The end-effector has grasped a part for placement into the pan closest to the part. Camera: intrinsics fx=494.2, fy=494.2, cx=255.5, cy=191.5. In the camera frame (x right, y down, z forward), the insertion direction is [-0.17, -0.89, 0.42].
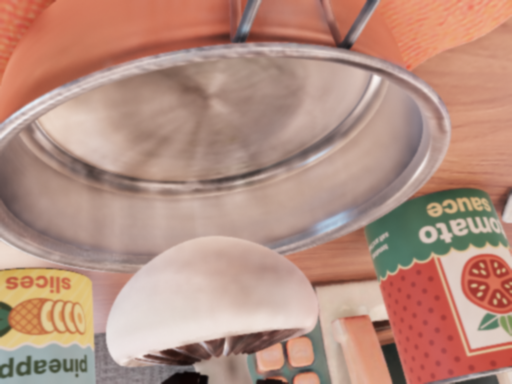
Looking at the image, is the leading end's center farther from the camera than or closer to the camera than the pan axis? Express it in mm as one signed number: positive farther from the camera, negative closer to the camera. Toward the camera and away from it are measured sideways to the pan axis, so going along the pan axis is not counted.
7.1
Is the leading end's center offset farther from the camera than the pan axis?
yes
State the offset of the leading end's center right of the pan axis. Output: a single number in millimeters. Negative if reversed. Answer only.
-5.2
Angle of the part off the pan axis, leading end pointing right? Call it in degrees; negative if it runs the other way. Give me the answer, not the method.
-1
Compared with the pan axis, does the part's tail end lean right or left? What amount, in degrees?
1° right
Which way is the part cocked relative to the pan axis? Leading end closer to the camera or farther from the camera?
closer
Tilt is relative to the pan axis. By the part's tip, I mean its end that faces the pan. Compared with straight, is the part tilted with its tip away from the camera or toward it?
It's tilted with its tip toward the camera.
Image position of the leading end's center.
(202, 240)
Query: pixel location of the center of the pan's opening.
(220, 203)
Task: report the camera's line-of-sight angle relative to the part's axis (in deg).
73
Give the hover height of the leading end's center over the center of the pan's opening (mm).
5.3
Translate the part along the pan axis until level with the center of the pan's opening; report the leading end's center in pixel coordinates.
(199, 218)
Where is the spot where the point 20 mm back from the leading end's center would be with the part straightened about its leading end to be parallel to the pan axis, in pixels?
(214, 327)
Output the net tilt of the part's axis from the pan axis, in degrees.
3
